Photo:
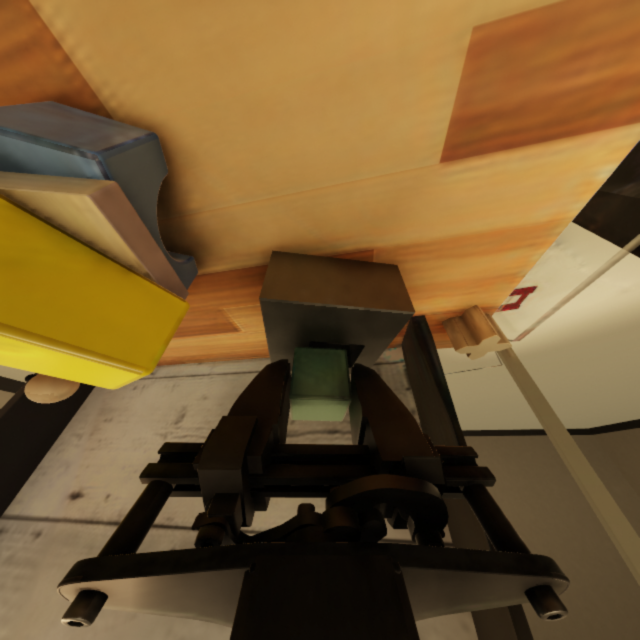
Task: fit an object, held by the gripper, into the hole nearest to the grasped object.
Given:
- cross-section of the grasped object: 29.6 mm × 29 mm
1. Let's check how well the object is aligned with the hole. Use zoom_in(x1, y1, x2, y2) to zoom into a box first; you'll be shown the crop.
zoom_in(270, 300, 410, 440)
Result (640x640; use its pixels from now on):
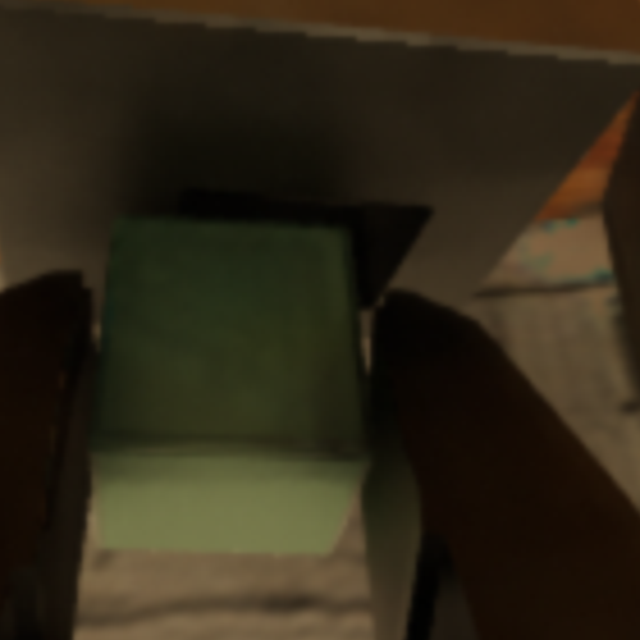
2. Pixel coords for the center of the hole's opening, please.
[287, 256]
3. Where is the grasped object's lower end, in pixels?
[224, 281]
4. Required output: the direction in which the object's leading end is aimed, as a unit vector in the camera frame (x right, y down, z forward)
[0.00, -0.69, 0.72]
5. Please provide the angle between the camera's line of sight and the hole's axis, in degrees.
63°
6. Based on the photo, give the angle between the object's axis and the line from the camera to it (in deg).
56°
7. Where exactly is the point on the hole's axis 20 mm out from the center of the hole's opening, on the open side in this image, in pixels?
[293, 407]
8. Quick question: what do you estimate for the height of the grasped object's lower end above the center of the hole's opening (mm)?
2.2 mm
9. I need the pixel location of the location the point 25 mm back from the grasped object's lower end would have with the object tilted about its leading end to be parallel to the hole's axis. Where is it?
[221, 477]
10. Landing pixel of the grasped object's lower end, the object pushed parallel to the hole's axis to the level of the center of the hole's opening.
[224, 266]
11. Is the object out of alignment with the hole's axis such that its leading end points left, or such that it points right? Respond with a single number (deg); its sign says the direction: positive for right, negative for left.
-1
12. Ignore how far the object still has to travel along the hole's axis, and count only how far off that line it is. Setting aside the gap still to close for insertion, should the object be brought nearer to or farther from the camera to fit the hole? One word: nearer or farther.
nearer
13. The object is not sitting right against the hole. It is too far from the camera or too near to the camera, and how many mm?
Too far from the camera, by 2.8 mm.
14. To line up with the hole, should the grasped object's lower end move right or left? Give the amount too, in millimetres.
Right, 8.6 mm
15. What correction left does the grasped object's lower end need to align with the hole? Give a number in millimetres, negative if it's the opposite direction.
-8.6
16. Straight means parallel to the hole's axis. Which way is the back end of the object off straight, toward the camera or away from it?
Toward the camera, by 9°.
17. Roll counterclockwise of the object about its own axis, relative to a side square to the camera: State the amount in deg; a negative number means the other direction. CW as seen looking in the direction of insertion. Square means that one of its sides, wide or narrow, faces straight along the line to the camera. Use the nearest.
-4
